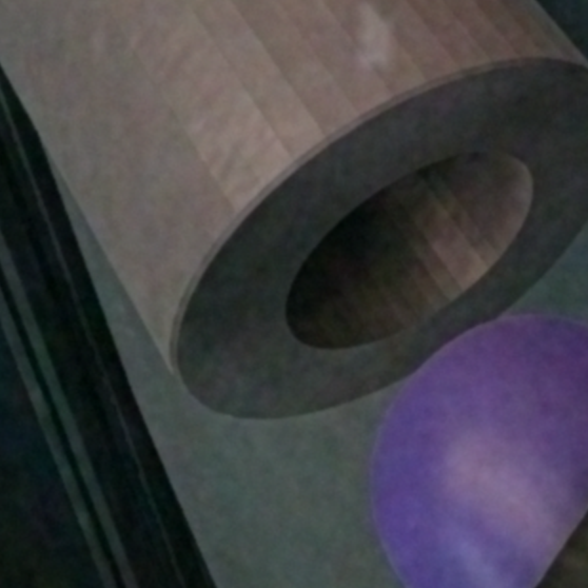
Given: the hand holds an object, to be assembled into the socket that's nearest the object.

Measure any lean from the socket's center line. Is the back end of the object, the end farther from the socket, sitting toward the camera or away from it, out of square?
Away from it
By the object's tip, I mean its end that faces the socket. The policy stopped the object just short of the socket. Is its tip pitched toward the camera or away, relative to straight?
Its tip is pitched toward the camera.
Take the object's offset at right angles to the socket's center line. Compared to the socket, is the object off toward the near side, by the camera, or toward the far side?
Toward the near side, 17.7 mm.
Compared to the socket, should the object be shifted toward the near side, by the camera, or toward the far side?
Toward the far side, 17.7 mm.
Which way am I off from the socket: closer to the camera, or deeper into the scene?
Closer to the camera.
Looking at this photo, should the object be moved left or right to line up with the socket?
It should be moved right.
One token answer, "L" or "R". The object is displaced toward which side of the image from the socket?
L
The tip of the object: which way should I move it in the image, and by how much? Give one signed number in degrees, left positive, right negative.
-10°
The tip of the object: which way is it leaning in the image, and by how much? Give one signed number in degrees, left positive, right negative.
10°
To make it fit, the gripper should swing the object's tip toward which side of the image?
Right
